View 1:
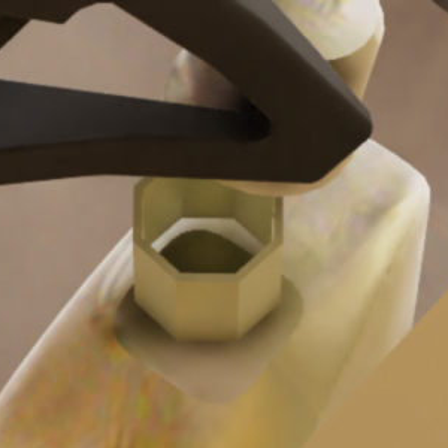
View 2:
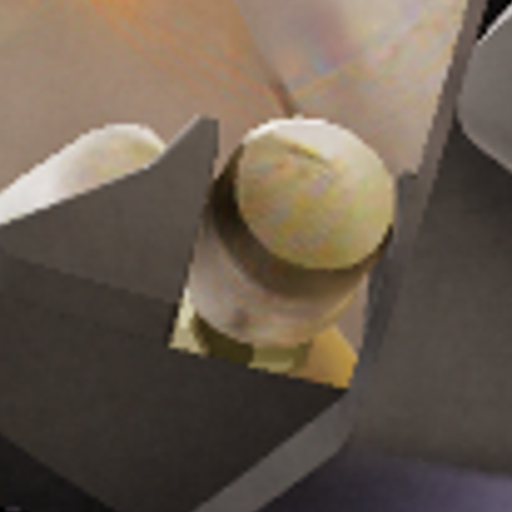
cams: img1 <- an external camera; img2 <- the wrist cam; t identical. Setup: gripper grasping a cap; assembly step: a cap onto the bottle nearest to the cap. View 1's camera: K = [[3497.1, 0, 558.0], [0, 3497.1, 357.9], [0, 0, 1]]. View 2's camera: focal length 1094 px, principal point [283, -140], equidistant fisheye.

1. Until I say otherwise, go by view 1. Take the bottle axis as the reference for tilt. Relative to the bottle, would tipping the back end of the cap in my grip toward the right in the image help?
No

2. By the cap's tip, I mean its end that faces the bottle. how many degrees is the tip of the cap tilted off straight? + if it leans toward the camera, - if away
+13°

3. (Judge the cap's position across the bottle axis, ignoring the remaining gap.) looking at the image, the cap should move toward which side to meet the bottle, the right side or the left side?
the left side

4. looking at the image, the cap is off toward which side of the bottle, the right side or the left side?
the right side

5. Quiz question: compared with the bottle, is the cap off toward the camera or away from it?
Away from it
